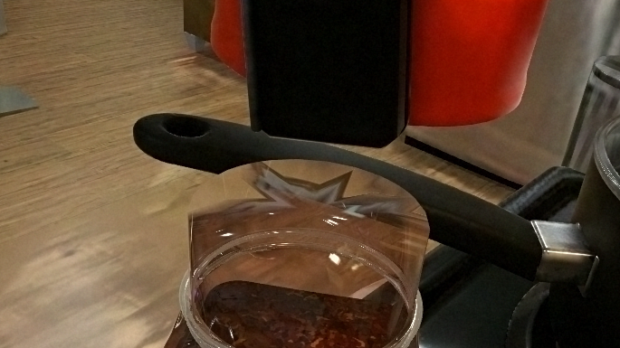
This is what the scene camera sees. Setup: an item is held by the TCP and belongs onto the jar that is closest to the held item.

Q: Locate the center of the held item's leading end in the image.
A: (368, 60)
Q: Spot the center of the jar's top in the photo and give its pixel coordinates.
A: (312, 210)
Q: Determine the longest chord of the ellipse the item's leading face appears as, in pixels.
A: 315 px
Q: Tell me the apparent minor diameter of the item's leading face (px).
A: 102 px
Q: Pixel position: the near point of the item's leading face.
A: (366, 122)
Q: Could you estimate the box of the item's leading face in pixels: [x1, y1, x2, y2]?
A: [211, 11, 521, 128]
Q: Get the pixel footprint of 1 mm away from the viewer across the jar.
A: 2.4
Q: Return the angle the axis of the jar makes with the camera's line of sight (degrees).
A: 60°
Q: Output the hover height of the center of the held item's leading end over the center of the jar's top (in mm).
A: 35 mm
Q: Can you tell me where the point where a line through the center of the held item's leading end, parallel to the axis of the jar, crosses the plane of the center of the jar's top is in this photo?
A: (346, 224)
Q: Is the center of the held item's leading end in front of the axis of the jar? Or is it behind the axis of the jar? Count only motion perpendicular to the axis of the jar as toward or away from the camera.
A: In front
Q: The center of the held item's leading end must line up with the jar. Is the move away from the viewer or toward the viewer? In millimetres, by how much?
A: Away, 4 mm
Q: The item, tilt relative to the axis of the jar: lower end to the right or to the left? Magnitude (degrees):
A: Left, 2°
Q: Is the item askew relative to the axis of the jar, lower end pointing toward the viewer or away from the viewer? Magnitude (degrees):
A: Away, 1°
